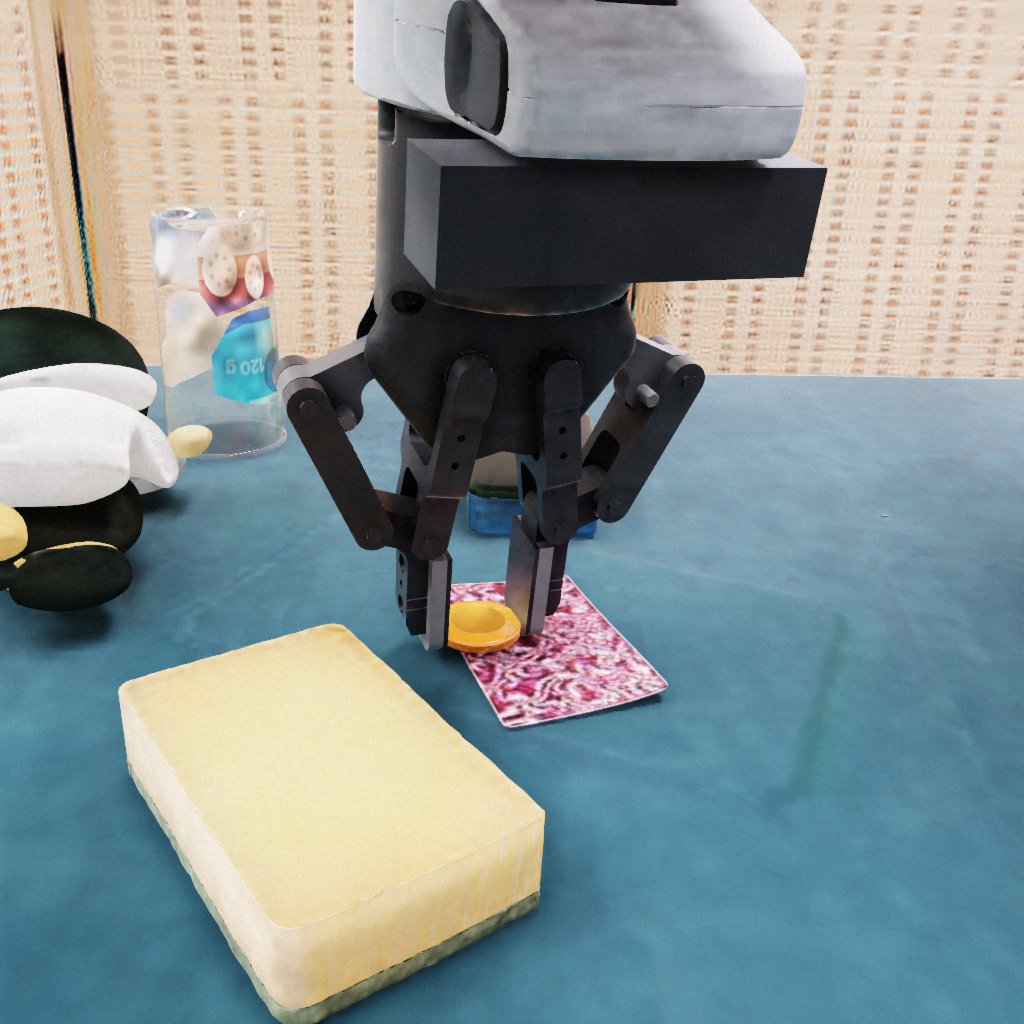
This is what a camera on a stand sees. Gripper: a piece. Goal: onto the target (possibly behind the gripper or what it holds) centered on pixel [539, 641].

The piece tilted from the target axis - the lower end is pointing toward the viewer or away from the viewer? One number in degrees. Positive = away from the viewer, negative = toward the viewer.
0.1
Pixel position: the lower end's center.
(477, 632)
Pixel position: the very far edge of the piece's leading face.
(479, 611)
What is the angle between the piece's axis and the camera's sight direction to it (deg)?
59.4 degrees
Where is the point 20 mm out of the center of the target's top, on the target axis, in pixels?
(541, 590)
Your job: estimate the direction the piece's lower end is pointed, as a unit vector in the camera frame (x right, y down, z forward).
[-0.04, 0.91, 0.41]
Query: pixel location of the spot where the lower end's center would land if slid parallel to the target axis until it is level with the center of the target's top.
(477, 639)
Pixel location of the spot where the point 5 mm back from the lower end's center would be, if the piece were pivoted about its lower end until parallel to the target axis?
(478, 620)
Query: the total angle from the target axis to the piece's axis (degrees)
0.8 degrees
